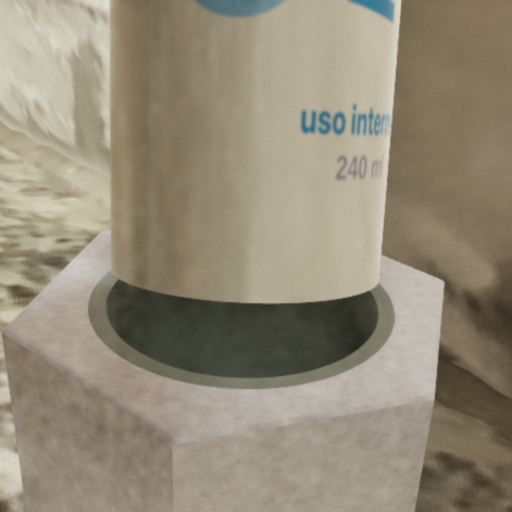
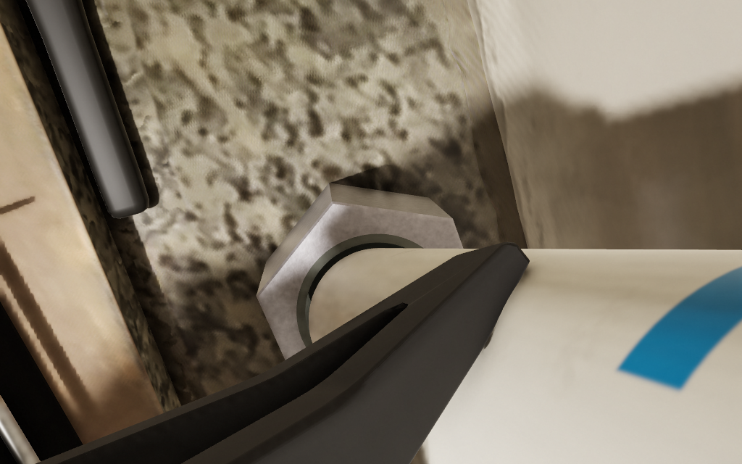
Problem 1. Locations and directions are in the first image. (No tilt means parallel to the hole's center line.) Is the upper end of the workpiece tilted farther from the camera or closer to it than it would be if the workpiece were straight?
farther
